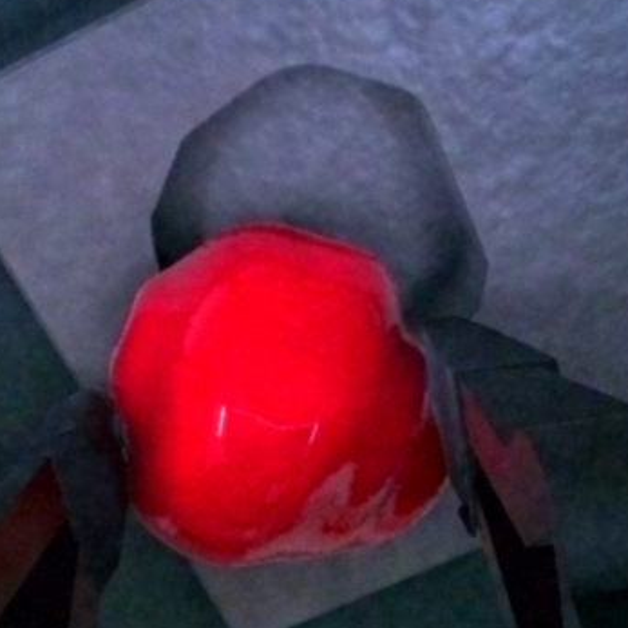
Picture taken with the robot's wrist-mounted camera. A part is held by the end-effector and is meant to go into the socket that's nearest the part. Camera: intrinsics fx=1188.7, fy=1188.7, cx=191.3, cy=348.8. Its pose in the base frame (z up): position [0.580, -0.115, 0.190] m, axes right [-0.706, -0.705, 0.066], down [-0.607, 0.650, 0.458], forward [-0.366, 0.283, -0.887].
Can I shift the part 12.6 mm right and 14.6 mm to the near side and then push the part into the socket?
Not yet. Tilt the part's rear end 7.4 degrees right and 2.8 degrees to the far side, pivoting on its leading end. Then make that move, and push it straight in.
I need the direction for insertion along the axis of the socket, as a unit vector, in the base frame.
[0.00, 0.00, -1.00]
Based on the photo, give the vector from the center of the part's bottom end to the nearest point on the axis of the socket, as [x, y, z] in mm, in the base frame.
[7.6, -17.7, 0.0]
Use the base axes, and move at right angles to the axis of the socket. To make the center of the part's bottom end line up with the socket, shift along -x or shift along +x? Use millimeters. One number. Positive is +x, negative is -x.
+7.6
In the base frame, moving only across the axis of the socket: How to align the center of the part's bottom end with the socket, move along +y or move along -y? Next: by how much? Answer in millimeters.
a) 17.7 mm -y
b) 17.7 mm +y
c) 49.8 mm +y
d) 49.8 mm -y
a
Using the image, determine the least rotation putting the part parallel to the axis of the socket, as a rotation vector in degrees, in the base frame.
[5, -6, 0]
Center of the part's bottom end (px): (282,393)
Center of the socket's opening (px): (320,247)
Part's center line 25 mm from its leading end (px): (281,486)
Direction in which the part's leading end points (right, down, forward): [0.07, -0.46, 0.89]
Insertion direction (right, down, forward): [-0.07, -0.46, 0.89]
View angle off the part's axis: 29.2 degrees
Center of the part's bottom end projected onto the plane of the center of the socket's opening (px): (271,351)
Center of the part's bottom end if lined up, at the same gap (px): (336,284)
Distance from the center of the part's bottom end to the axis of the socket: 19.3 mm
